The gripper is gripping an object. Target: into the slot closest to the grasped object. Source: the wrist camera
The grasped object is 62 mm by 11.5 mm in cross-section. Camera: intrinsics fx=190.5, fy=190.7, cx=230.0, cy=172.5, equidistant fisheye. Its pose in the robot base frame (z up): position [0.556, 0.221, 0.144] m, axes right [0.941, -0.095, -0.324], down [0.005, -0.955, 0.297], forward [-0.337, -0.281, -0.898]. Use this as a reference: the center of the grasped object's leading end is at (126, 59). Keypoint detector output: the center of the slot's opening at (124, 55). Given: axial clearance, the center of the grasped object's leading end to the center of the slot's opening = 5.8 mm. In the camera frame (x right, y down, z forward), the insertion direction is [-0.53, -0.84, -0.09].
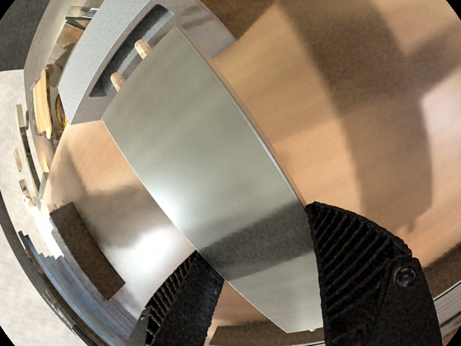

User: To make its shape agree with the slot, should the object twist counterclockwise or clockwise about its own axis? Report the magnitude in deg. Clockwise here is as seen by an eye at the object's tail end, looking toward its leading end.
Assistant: Counterclockwise, 1°
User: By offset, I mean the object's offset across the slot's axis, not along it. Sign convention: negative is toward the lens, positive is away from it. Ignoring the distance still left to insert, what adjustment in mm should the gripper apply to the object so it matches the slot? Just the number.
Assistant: 3.4
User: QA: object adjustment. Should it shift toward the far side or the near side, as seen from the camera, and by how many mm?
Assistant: Far side, 3.4 mm
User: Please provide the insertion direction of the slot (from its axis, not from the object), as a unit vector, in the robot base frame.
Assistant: [-0.48, 0.88, 0.00]
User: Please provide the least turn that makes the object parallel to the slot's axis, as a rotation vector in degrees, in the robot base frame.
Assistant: [-5, -3, 0]
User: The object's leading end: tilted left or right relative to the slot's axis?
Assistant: Left
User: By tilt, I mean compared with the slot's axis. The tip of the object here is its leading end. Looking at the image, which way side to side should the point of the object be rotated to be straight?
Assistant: Right
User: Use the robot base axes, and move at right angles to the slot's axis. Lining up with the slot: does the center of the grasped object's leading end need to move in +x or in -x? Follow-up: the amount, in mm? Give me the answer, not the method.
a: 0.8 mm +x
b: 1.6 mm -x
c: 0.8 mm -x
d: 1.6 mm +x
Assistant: b
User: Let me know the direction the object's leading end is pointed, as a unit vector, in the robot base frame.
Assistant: [-0.48, 0.87, 0.10]
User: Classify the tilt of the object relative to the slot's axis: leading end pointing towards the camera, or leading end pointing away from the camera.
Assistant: Towards
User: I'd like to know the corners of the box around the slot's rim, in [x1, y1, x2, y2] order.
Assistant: [87, 2, 175, 97]
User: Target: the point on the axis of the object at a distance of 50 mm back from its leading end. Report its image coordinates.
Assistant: (179, 138)
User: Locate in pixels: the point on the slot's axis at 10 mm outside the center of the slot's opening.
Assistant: (131, 68)
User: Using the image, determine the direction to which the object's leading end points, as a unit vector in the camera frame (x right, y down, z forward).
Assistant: [-0.57, -0.80, -0.17]
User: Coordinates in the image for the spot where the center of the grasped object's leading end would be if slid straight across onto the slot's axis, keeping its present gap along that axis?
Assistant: (128, 62)
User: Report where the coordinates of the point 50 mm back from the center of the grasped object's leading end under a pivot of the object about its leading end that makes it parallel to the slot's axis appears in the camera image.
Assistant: (172, 141)
